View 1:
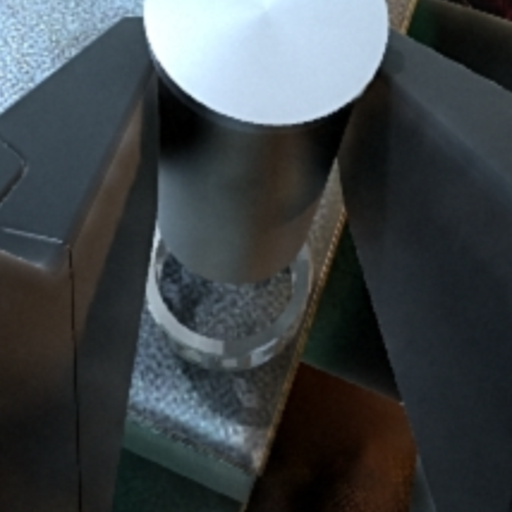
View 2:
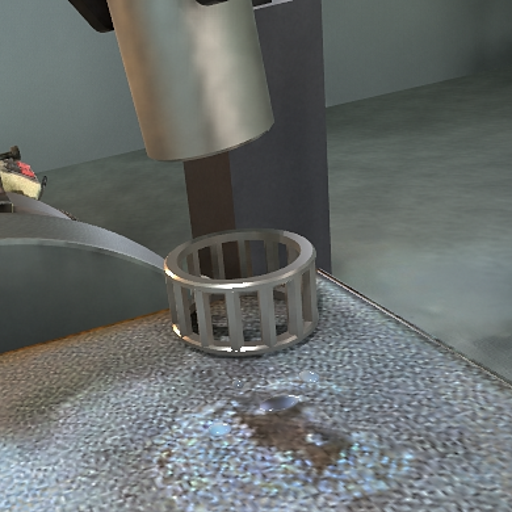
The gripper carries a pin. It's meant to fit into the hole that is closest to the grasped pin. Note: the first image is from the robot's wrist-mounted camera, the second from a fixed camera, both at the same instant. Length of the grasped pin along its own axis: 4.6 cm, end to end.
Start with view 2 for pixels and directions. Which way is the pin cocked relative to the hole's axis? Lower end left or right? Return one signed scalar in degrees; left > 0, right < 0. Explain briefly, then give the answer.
Lower end at (209,140)
20 mm back along its center line: (180,11)
If it were straight, that would be at (195,7)
The difference has a component of 15.5 px left
At about 7.05 px/mm, that's 15.5 / 7.05 = 2.2 mm
Its top leans asin(2.2 / 20) = 6° that way, so its lower end points right
Final answer: -6
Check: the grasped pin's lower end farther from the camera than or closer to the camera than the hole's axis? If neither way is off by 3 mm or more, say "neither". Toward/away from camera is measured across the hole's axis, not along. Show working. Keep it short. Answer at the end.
View 2: lower end at (209,140), hole at (236,254)
View 1: lower end at (233,207), hole at (225,264)
Let g be the gap along the axis, d the offset away from view 2's camera, and s the offset to the right in view 2
s ≈ -2.5 mm
In view 2 it looks 18.4 mm out along the axis: 0.92 g + 0.38 d = 18.4
In view 1 it looks 6.9 mm out along the axis: 0.23 g - 0.7 d - 0.68 s = 6.9
Solving: g = 20.3 mm, d = -0.8 mm
Final answer: neither
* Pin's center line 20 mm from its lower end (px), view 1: (244,138)
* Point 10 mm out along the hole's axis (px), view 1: (224,246)
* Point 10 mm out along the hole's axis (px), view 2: (231,198)
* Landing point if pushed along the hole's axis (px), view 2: (221,257)
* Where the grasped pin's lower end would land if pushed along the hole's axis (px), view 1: (233,248)
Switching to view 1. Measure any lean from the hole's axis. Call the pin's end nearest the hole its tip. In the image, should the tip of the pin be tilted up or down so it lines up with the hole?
up
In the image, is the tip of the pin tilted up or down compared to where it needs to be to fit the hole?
down
